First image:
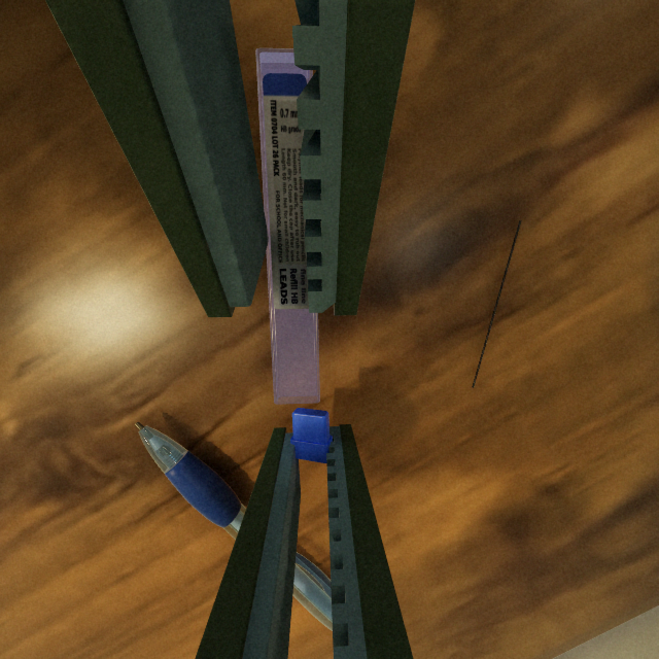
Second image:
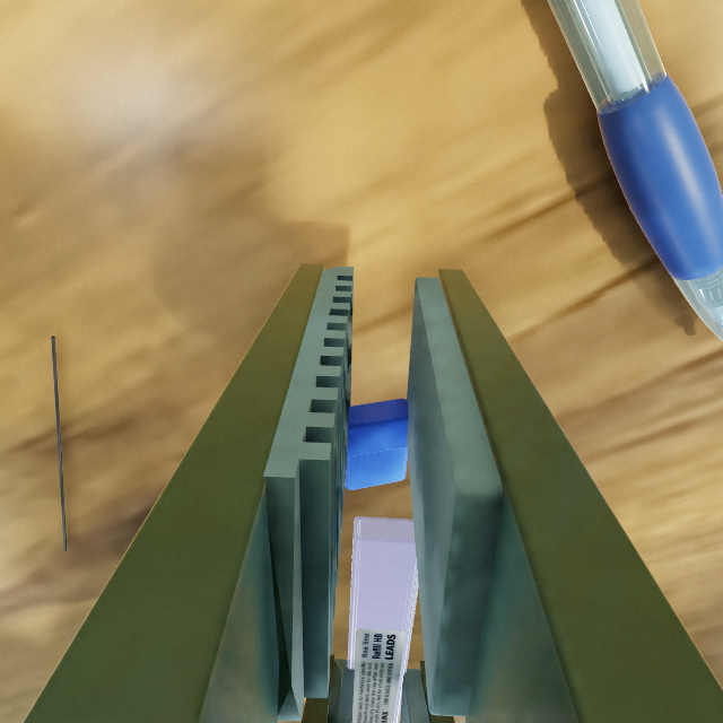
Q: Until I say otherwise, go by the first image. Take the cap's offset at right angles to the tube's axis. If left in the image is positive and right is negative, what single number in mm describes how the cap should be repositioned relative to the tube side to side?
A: +3 mm

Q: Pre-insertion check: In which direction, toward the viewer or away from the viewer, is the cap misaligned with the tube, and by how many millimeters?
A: Away from the viewer, 5 mm
